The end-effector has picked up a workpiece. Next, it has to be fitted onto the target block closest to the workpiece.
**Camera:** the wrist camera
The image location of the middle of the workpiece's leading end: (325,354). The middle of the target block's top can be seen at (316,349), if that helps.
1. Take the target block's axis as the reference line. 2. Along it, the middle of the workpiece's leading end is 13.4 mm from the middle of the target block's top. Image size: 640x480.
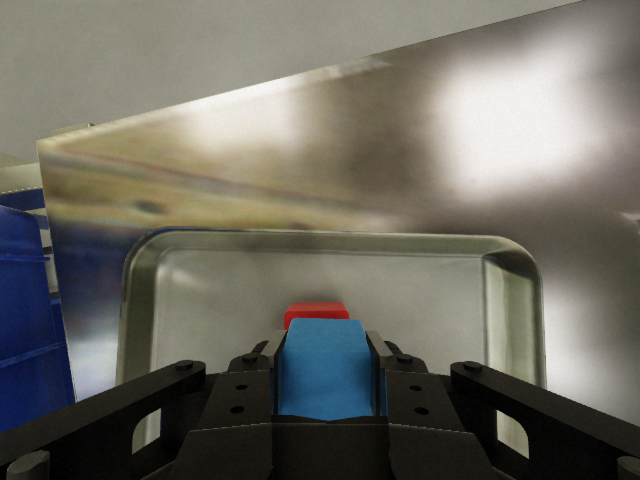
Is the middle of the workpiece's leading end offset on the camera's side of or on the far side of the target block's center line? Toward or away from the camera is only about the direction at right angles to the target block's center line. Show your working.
Leading end at (325,354), target block at (316,349)
Gap along the axis ≈ 13.4 mm
Pushed straight on, it lands at (325,346)
Its miss has a component of 3.1 px towards the camera
Scale that way ≈ 1.89 px/mm
Offset = 3.1 / 1.89 = 1.6 mm
Answer: Camera's side

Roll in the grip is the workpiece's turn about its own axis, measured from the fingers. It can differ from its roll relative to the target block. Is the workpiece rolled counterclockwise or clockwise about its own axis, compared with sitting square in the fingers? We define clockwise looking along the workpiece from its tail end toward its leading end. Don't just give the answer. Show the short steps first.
Across its leading end, its midline runs from (291,353) to (359,355)
Square in the fingers, that would run from (291,354) to (359,354)
So it's rolled about 2° clockwise
Answer: Clockwise

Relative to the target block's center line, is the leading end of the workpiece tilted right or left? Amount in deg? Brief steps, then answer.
Leading end at (325,354)
30 mm back along its center line: (325,392)
If it were straight, that would be at (326,379)
The difference has a component of 0.9 px left
At about 2.57 px/mm, that's 0.9 / 2.57 = 0.4 mm
Its tail end leans asin(0.4 / 30) = 1° that way, so its leading end points right
Answer: Right, 1 degree

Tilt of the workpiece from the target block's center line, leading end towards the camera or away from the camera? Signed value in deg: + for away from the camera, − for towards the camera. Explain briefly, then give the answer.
If it were straight, the workpiece would be seen about 18° from end-on
It's seen about 28° from end-on
Its tail end leans 28 - 18 = 10° away from the camera, so its leading end points towards the camera
Answer: -10

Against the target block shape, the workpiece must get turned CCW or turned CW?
CCW
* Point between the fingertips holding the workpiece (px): (326,356)
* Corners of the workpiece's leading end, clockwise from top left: (291,316), (361,318), (358,391), (290,389)
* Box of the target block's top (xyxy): [284, 312, 350, 387]
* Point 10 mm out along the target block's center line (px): (316,355)
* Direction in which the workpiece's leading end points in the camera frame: [0.01, -0.10, 0.99]
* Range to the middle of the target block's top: 16.5 cm
